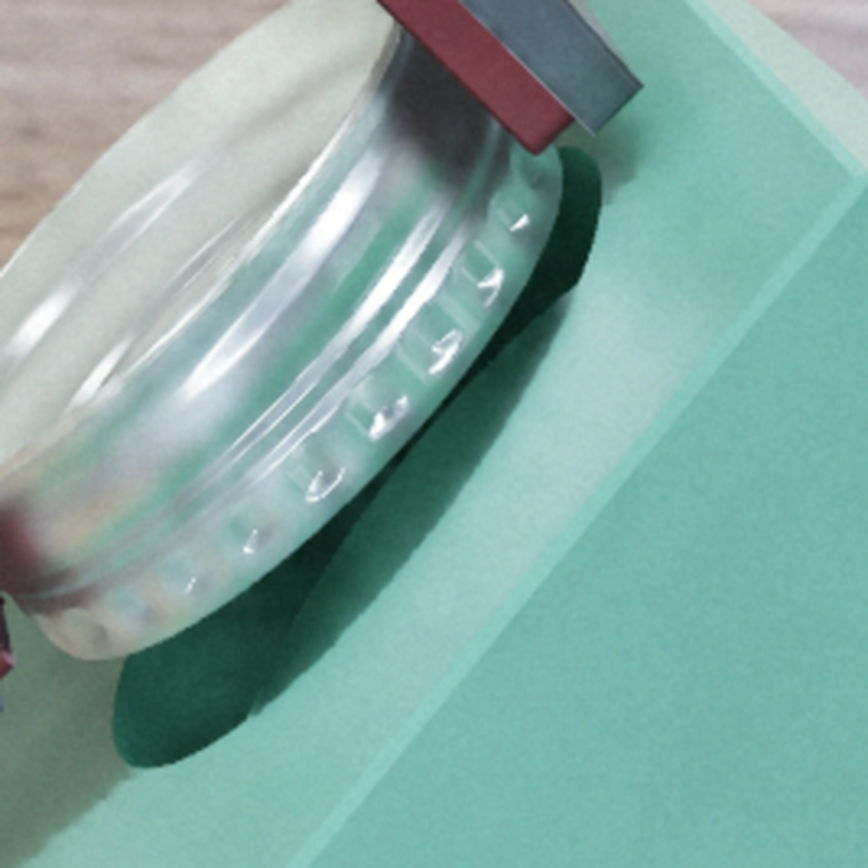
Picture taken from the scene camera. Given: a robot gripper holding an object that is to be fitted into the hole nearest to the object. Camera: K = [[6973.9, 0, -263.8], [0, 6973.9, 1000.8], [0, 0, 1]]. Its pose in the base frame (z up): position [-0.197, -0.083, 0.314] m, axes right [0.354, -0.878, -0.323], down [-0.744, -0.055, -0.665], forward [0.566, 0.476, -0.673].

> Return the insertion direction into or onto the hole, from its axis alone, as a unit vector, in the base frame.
[0.00, -0.61, -0.79]
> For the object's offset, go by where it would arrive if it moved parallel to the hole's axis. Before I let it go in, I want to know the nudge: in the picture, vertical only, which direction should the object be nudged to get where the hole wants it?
Down
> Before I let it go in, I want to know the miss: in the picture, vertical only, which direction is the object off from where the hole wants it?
Up
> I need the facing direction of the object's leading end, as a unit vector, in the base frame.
[-0.08, -0.54, -0.84]
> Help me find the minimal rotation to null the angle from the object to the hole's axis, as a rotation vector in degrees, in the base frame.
[-5, -4, 3]
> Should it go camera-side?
Yes.
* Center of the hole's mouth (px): x=351, y=456
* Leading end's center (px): x=312, y=405
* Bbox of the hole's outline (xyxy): [113, 147, 601, 766]
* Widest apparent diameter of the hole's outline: 763 px
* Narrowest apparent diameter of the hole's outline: 203 px
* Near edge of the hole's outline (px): x=436, y=521
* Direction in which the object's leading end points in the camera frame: [0.71, 0.65, 0.27]
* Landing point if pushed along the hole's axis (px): x=346, y=431
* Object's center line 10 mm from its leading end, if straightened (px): x=169, y=297
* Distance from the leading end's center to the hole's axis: 4.0 mm
